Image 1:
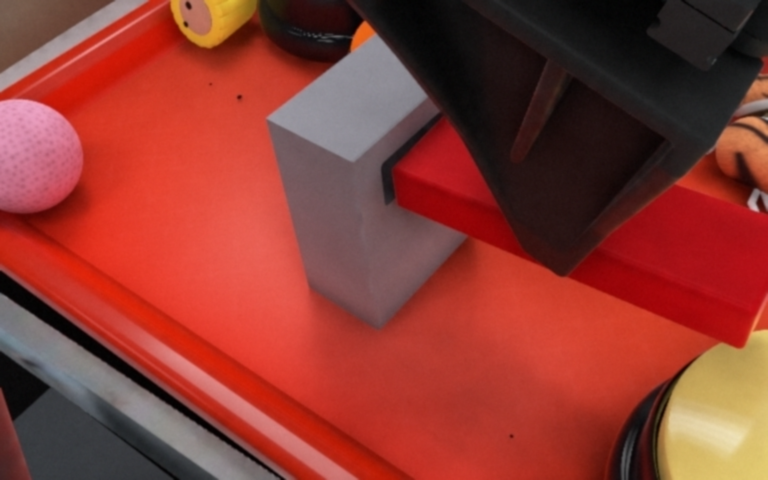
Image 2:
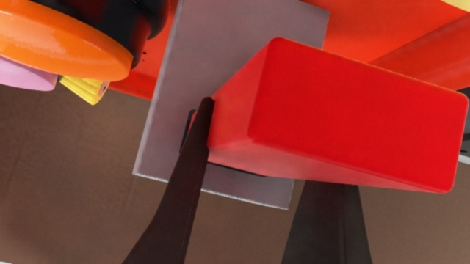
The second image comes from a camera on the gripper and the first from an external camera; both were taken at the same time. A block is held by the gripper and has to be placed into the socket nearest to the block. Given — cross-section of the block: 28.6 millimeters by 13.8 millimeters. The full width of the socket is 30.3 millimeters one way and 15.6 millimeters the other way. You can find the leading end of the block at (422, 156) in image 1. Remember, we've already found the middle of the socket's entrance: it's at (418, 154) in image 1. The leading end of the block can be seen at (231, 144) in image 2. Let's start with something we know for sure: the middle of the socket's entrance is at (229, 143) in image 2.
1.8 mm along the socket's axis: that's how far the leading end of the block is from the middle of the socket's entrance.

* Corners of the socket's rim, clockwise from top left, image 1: (380, 165), (450, 101), (451, 144), (385, 207)
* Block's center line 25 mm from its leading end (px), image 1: (504, 187)
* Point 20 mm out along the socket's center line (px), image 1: (479, 183)
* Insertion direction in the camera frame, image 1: [-0.77, -0.43, 0.47]
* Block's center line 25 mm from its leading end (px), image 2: (249, 140)
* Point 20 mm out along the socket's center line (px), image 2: (247, 139)
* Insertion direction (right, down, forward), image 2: [-0.26, 0.09, 0.96]
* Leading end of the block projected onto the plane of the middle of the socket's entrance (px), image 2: (229, 145)
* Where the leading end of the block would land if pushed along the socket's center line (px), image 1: (417, 153)
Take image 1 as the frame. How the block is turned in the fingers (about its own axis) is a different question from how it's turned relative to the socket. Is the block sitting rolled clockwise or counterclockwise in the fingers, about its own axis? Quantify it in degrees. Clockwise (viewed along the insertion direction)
Clockwise, 2 degrees
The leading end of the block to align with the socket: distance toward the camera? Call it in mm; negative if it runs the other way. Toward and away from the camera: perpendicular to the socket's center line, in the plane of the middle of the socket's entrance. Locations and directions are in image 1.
-0.3
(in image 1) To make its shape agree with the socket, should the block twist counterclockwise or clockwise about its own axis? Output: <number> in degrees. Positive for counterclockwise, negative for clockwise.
0
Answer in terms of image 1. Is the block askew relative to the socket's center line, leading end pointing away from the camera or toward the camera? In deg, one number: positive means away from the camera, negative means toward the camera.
0
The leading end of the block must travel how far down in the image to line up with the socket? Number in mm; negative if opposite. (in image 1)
0.1
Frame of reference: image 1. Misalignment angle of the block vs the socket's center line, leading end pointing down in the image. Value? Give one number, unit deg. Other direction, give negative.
4
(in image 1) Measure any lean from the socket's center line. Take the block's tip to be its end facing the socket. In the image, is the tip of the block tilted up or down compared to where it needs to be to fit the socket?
down
